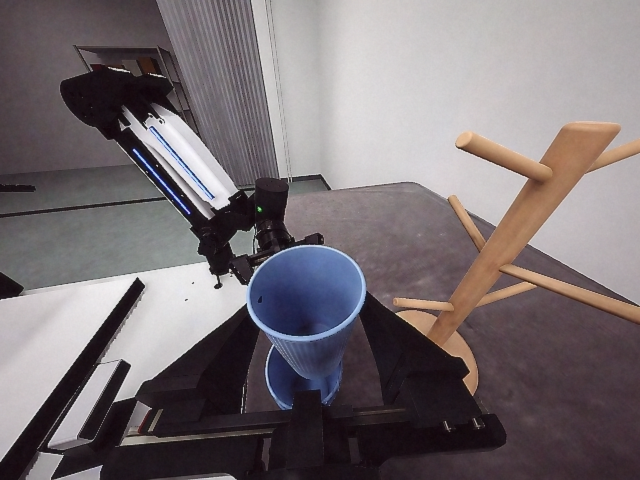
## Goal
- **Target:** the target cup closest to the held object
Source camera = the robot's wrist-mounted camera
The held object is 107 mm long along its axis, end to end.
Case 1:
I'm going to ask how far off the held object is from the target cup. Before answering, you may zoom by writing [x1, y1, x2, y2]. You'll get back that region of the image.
[170, 190, 400, 420]
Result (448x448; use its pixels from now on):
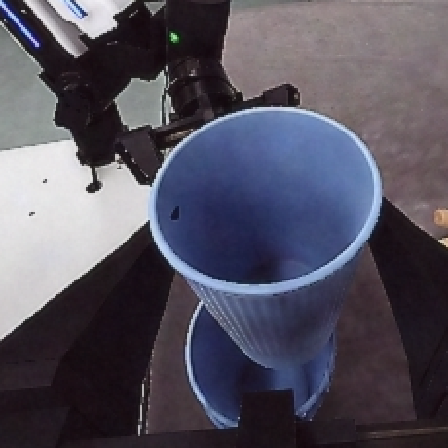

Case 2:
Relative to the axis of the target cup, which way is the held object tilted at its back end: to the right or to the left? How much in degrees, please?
left, 1°

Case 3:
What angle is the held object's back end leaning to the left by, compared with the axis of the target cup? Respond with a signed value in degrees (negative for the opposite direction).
1

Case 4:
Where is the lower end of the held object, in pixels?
x=283, y=308

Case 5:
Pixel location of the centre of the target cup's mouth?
x=261, y=331

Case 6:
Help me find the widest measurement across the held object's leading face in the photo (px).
112 px

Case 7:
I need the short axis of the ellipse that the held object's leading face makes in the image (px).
103 px

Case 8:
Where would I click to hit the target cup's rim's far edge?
x=253, y=265

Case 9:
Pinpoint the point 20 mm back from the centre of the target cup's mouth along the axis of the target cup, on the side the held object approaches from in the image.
x=258, y=316

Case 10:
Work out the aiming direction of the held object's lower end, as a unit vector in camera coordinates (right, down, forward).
[0.05, 0.80, 0.60]

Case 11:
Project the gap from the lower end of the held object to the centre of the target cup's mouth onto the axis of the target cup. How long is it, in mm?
Unclear at this size: probably 9 to 33 mm. A closer look would settle it.

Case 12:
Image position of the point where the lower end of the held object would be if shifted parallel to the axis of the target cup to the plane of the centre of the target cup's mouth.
x=284, y=320

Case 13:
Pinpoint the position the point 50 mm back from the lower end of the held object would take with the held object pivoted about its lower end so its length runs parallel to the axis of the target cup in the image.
x=278, y=260

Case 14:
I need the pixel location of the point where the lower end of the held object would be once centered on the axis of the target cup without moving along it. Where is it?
x=259, y=320
